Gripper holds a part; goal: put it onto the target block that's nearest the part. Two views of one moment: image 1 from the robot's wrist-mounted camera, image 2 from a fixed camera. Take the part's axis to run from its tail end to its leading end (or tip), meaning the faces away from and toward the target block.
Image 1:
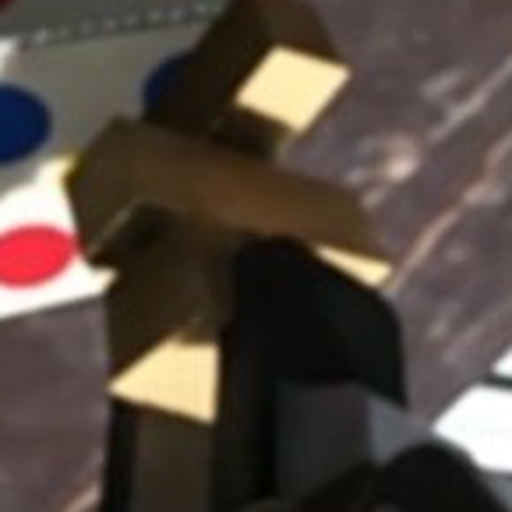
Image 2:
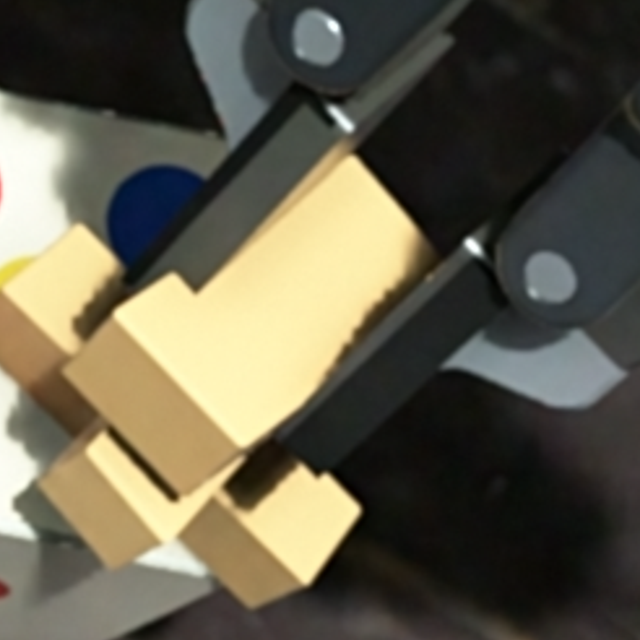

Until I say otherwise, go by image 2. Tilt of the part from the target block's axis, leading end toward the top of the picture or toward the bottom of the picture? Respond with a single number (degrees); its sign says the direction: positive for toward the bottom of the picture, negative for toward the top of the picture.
7
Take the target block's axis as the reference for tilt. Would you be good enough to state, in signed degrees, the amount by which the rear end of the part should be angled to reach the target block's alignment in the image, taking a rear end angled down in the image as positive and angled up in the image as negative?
+7°
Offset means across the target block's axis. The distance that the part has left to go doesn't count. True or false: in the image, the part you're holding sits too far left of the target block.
True
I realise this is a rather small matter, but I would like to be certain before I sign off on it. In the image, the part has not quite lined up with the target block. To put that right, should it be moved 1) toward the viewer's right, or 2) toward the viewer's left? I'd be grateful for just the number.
1
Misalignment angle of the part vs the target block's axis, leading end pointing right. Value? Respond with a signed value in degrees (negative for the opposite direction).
1
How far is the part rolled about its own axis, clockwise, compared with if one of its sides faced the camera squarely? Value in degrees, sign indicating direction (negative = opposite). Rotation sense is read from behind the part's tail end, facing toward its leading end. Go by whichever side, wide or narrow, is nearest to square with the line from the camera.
7
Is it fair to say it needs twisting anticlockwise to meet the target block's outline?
Yes
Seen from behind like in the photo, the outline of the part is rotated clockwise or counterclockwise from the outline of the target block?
clockwise
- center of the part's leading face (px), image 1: (249, 298)
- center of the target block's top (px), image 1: (245, 268)
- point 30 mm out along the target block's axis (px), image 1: (315, 473)
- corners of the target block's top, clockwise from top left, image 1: (135, 197), (393, 267), (335, 327), (77, 268)
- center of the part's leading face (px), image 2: (235, 353)
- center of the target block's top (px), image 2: (246, 368)
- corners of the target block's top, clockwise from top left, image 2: (317, 203), (398, 289), (169, 544), (80, 454)
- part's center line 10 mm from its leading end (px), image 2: (276, 315)
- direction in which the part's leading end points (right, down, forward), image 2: [-0.49, 0.35, 0.80]
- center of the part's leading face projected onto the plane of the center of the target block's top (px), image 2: (224, 361)
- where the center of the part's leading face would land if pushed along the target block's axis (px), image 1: (243, 281)
